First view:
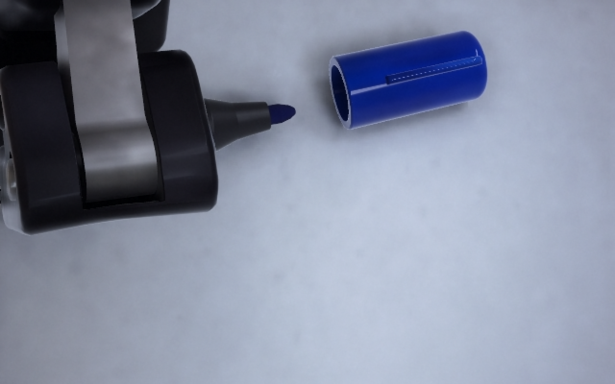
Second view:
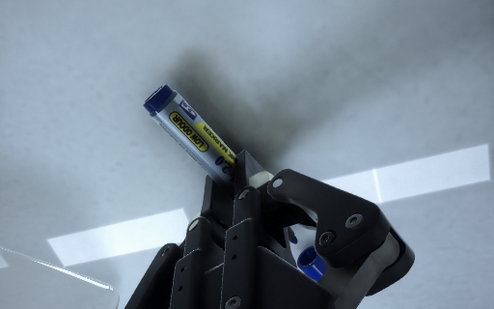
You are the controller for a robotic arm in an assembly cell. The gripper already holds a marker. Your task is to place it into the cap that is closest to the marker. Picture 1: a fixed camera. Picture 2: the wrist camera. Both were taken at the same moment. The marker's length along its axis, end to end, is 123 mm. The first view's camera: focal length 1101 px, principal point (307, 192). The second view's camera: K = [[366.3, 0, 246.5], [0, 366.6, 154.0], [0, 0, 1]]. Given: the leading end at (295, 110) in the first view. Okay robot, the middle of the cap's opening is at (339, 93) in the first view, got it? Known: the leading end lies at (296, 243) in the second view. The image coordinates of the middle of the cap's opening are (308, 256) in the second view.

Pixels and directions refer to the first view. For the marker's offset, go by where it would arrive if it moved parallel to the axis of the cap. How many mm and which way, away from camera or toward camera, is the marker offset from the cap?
2 mm away from the camera.
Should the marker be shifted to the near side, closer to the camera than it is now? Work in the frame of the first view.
Yes
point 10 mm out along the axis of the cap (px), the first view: (299, 102)
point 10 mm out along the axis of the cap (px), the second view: (298, 246)
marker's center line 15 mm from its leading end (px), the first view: (234, 121)
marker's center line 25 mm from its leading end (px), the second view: (272, 217)
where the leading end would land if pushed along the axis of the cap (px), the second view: (307, 254)
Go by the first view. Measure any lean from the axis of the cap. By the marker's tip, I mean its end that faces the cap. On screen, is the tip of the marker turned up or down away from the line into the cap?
down
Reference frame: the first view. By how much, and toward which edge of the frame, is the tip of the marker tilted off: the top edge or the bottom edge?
3° toward the bottom edge
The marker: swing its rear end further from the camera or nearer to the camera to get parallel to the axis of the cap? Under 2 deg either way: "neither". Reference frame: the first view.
further
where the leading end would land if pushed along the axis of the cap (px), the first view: (340, 100)
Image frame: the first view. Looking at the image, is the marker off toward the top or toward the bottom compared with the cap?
It's off toward the bottom of the image.
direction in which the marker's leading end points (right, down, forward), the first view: [0.95, -0.18, 0.24]
